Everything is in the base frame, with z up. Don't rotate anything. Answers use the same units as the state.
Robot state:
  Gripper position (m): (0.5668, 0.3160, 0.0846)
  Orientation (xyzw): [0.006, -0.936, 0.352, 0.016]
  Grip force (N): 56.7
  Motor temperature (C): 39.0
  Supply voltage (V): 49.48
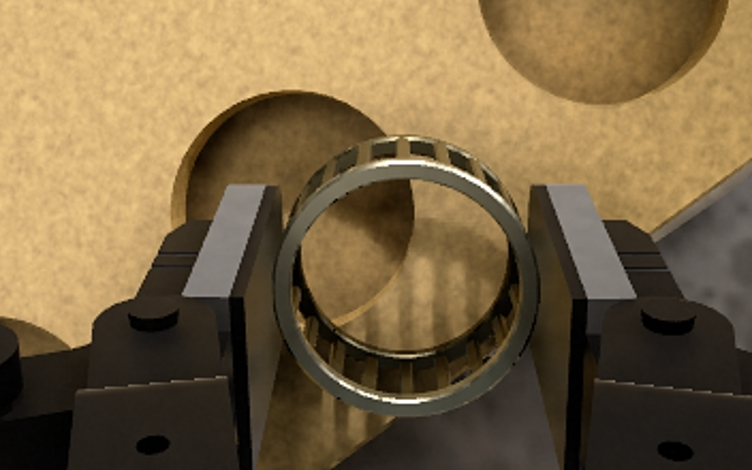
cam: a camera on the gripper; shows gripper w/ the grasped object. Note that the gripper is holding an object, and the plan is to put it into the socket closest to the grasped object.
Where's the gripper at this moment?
(0.5668, 0.3160, 0.0846)
